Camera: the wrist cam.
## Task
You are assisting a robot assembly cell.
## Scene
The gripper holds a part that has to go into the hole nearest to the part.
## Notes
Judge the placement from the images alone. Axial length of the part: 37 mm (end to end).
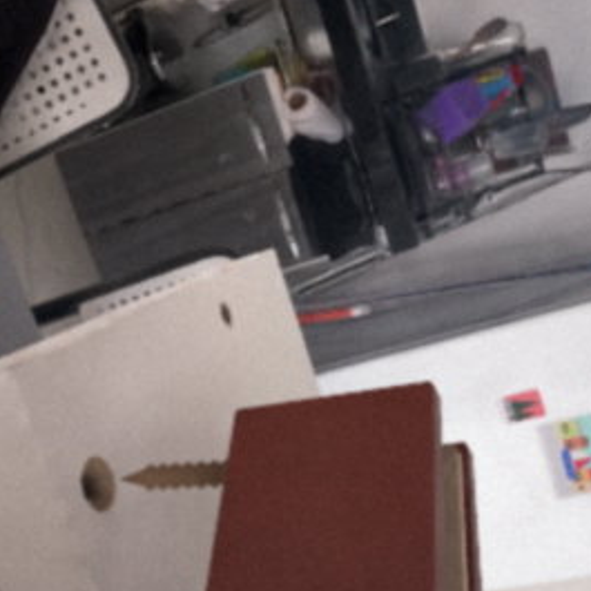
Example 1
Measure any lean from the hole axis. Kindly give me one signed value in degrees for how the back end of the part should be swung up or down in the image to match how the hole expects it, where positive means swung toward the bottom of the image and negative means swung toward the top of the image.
-8°
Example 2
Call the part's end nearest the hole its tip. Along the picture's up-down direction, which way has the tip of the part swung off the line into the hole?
Upward
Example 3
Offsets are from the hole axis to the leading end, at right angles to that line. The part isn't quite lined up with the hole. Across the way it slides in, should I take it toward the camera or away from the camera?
away
